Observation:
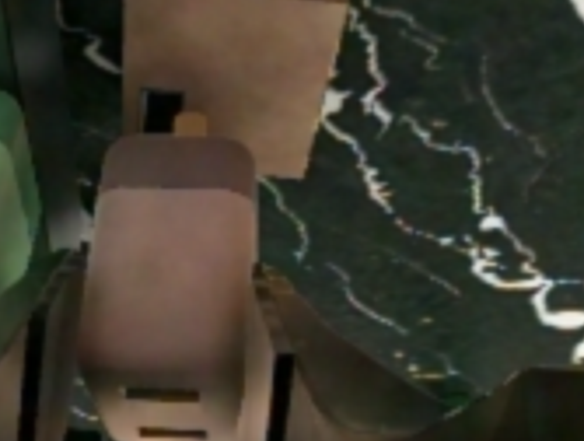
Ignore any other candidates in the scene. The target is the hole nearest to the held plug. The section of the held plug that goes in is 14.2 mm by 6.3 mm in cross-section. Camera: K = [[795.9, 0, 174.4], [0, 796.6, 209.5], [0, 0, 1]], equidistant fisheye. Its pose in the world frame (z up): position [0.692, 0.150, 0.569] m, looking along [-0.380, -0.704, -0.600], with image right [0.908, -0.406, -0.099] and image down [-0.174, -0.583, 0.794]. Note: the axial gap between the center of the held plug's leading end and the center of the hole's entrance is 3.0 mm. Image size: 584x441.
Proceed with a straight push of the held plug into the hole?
No. Twist the held plug 8° clockwise, as seen from its back end. Move the held plug 7.3 mm to the left. Then push it straight in.
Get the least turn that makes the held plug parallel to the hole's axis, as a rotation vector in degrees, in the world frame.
[-2, 0, 0]
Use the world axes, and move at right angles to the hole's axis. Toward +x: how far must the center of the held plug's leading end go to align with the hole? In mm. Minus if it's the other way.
-6.4
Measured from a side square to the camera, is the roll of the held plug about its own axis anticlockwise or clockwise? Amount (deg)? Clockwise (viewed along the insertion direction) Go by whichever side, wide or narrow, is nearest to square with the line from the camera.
8° anticlockwise
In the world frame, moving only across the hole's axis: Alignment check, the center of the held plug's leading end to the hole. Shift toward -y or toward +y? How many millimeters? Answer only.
3.5 mm +y
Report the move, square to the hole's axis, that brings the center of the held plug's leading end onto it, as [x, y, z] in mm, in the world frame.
[-6.4, 3.5, 0.0]
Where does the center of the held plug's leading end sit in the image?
(193, 135)
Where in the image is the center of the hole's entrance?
(160, 120)
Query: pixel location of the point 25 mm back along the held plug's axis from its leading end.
(184, 235)
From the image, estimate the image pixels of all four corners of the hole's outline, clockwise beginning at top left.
(141, 91), (181, 95), (177, 147), (140, 143)
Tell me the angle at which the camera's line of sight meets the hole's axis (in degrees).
47
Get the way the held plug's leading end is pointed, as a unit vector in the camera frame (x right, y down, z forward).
[0.09, -0.81, 0.58]
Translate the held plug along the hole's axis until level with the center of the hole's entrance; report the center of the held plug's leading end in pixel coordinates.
(194, 124)
